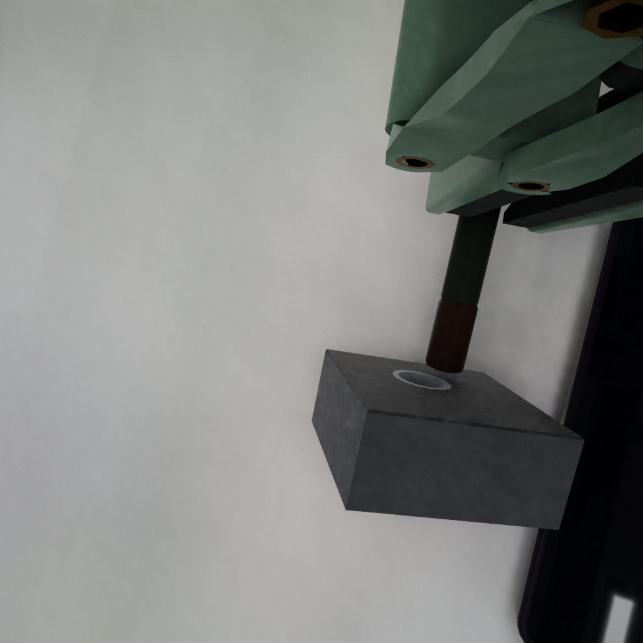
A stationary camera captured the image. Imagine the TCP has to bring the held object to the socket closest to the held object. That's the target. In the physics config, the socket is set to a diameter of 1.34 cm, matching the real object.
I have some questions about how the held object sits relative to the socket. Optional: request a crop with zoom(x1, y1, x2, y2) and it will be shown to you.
zoom(300, 250, 510, 460)
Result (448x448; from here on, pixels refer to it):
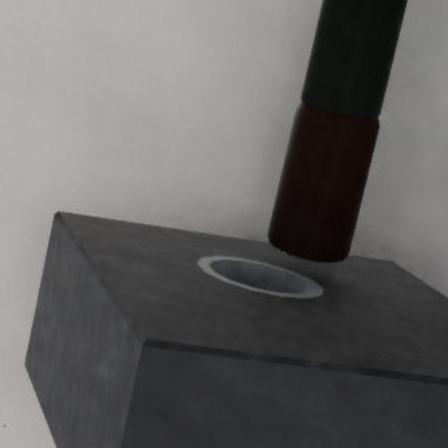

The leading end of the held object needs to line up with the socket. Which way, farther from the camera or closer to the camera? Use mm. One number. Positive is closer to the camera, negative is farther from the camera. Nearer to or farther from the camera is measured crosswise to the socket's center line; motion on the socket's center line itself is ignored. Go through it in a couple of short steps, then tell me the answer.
Leading end at (306, 252), socket at (260, 276)
Gap along the axis ≈ 2.6 mm
Pushed straight in, it lands at (301, 271)
Its miss has a component of 14.6 px farther from the camera
Scale that way ≈ 1.71 px/mm
Offset = 14.6 / 1.71 = 8.5 mm
So: 8.5

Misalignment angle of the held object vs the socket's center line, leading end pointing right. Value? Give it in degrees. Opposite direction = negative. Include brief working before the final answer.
Leading end at (306, 252)
30 mm back along its center line: (357, 34)
If it were straight, that would be at (358, 34)
The difference has a component of 1.1 px left
At about 7.88 px/mm, that's 1.1 / 7.88 = 0.1 mm
Its tail end leans asin(0.1 / 30) = 0° that way
So: 0

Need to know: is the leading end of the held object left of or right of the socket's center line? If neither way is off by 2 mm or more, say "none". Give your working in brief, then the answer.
Leading end at (306, 252), socket at (260, 276)
Gap along the axis ≈ 2.6 mm
Pushed straight in, it lands at (301, 271)
Its miss has a component of 39.5 px right
Scale that way ≈ 7.74 px/mm
Offset = 39.5 / 7.74 = 5.1 mm
So: Right
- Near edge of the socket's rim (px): (256, 288)
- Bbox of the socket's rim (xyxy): [208, 259, 311, 293]
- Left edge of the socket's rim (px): (209, 263)
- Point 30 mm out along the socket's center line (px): (312, 48)
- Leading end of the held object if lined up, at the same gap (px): (264, 256)
